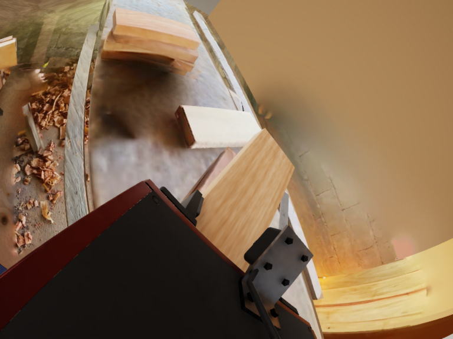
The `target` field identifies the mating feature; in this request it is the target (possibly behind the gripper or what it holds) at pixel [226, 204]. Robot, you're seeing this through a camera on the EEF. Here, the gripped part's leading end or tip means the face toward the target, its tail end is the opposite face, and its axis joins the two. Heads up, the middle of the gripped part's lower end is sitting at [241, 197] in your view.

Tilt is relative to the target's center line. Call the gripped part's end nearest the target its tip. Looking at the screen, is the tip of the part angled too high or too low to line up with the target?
Too high
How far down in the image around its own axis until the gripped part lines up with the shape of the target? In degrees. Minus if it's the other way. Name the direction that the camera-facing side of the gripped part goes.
7.5
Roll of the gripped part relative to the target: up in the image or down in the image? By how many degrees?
7.5° up
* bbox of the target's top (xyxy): [164, 146, 264, 282]
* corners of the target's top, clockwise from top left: [228, 146], [264, 179], [224, 282], [164, 243]
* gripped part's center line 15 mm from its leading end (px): [250, 193]
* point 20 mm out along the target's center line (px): [236, 199]
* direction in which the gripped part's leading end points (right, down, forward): [-0.60, 0.36, 0.72]
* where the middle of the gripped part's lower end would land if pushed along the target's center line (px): [226, 205]
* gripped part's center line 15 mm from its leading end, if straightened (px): [249, 192]
